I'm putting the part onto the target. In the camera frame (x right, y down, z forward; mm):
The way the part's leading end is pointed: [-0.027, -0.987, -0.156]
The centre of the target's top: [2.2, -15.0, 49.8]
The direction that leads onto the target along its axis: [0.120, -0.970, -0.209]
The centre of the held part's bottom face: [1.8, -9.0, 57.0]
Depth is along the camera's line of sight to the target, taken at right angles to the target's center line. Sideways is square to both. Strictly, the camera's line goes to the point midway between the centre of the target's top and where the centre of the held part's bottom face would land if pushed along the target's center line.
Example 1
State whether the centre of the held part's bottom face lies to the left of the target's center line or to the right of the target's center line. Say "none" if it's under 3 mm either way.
none
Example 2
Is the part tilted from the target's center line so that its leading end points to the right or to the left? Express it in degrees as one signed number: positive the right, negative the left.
-9
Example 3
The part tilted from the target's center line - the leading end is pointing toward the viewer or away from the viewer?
away
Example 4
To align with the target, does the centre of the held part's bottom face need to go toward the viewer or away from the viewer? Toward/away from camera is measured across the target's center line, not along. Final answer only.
toward
